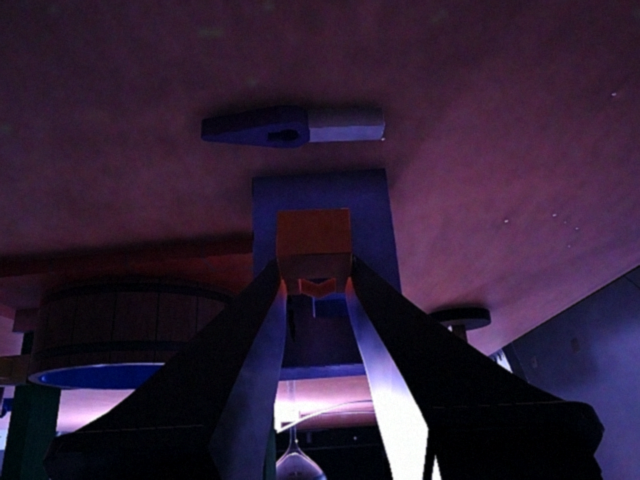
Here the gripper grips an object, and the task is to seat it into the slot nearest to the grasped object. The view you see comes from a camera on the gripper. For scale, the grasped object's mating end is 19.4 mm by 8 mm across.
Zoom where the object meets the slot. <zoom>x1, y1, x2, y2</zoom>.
<zoom>230, 180, 420, 370</zoom>
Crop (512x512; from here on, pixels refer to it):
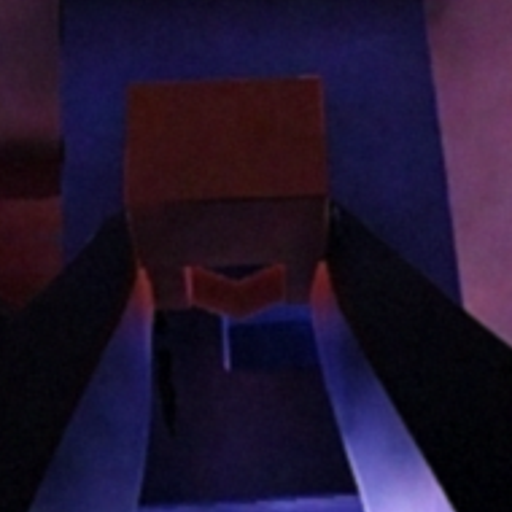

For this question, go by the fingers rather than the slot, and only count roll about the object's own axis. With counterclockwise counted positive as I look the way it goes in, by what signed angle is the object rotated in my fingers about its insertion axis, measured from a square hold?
-2°

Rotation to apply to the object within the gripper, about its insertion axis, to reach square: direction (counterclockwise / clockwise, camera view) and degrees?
counterclockwise, 2°

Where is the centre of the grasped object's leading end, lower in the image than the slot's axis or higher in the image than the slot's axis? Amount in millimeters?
1 mm lower

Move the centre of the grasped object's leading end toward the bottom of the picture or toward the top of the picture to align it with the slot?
up

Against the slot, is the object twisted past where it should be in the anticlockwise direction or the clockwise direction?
clockwise

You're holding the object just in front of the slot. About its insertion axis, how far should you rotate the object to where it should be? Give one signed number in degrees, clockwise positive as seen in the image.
-2°

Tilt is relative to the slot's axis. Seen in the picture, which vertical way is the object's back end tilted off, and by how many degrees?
Up, 9°
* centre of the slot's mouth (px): [310, 322]
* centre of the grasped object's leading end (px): [239, 308]
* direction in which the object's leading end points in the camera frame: [0.03, 0.51, 0.86]
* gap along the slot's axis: 10 mm
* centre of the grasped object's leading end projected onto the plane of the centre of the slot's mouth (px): [241, 329]
